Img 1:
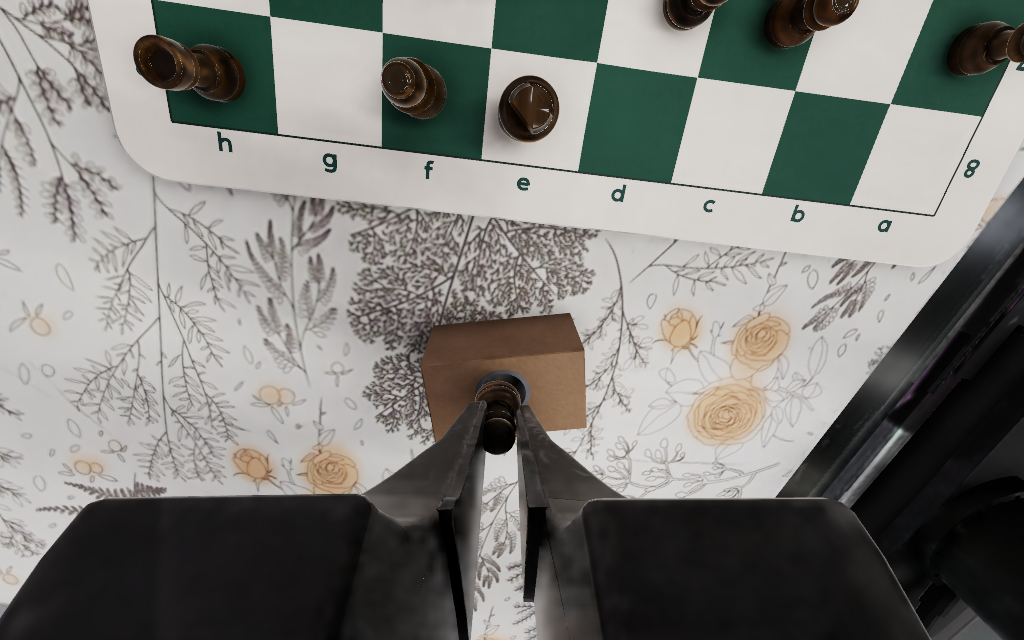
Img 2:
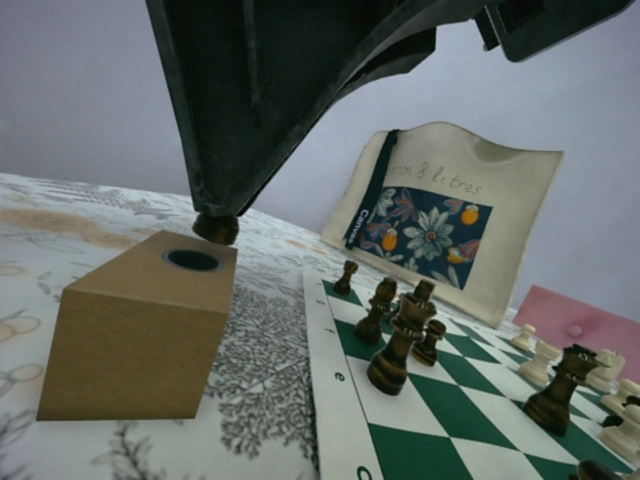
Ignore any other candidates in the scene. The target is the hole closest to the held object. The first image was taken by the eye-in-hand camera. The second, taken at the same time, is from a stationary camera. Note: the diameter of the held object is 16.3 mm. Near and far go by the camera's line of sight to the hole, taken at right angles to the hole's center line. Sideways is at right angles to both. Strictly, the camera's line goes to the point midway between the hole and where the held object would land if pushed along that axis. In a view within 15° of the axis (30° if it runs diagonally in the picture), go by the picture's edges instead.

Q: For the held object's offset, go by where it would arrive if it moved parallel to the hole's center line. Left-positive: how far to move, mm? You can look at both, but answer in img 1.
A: -2.0 mm

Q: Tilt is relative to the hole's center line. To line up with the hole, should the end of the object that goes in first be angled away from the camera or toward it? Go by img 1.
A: toward

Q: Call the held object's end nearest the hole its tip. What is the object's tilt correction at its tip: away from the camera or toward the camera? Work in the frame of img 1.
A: The tip needs 7° toward the camera.

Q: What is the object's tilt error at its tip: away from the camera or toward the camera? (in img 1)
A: The tip is off by 7° away from the camera.

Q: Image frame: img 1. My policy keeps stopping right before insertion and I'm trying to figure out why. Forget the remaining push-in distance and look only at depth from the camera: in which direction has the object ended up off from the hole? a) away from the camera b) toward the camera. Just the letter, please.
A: b
